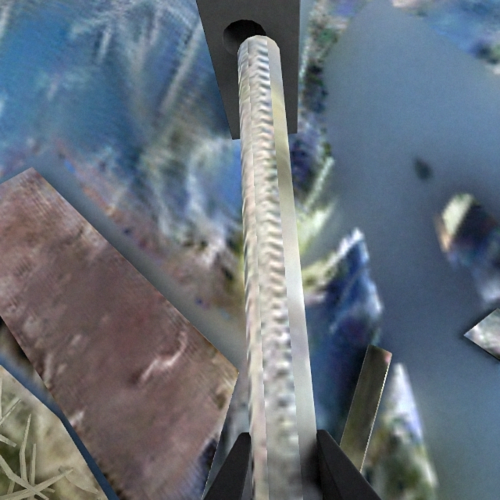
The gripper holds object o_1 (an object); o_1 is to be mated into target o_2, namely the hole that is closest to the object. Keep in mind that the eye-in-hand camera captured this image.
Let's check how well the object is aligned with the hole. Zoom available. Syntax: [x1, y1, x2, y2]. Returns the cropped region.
[150, 0, 410, 260]
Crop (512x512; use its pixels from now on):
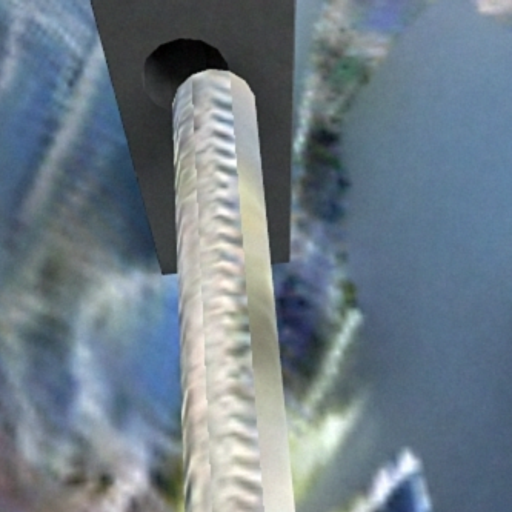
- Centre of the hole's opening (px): (185, 77)
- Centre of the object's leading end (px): (214, 107)
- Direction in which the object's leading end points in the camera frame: [-0.03, -0.91, 0.41]
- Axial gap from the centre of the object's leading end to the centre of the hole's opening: 7.2 mm
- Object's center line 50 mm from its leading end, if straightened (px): (226, 309)
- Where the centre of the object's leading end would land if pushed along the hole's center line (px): (212, 81)
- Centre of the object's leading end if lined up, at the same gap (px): (186, 103)
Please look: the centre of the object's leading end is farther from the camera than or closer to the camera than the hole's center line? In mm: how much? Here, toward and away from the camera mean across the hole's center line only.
Farther, 1.6 mm
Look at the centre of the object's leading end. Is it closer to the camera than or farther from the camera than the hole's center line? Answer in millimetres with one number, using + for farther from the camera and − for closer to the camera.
1.6
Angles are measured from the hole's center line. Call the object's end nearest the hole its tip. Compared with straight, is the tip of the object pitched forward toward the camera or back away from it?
The tip is pitched back away from the camera.
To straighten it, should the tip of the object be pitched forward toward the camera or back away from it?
The tip should be pitched forward toward the camera.
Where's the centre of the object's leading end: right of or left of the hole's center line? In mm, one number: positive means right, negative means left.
5.8
